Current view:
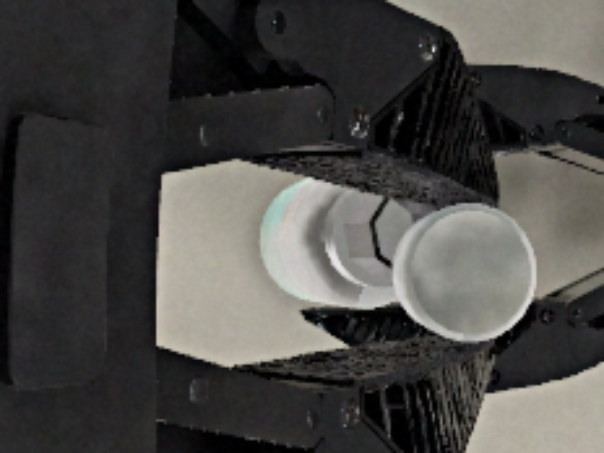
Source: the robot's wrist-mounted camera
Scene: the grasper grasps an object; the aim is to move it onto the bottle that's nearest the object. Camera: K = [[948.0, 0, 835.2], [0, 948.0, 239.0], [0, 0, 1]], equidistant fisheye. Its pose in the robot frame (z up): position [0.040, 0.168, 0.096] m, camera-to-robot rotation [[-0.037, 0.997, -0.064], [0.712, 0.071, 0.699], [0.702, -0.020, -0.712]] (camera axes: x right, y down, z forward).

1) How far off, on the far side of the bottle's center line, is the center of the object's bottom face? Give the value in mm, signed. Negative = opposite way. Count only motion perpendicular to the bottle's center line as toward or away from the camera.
4
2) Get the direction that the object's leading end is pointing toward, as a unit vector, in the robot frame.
[-0.01, 0.22, -0.98]
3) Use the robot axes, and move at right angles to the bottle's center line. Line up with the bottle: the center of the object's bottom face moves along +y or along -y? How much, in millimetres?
-y, 5 mm
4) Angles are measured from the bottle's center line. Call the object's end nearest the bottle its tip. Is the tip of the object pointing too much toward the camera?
No
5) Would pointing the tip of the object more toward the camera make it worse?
No
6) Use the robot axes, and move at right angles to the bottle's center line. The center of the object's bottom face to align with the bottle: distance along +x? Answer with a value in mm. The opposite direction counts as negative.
-9
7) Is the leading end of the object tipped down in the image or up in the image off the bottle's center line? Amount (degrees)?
down, 1°
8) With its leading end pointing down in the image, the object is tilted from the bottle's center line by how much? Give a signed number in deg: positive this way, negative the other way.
1
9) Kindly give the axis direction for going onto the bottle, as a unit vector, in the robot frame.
[0.00, 0.00, -1.00]
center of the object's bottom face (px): [452, 271]
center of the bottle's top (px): [412, 231]
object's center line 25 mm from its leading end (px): [470, 272]
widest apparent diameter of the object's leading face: 124 px
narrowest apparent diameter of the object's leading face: 118 px
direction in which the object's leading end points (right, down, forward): [-0.53, 0.03, 0.85]
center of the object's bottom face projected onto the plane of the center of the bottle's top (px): [429, 271]
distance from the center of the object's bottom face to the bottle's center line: 10 mm
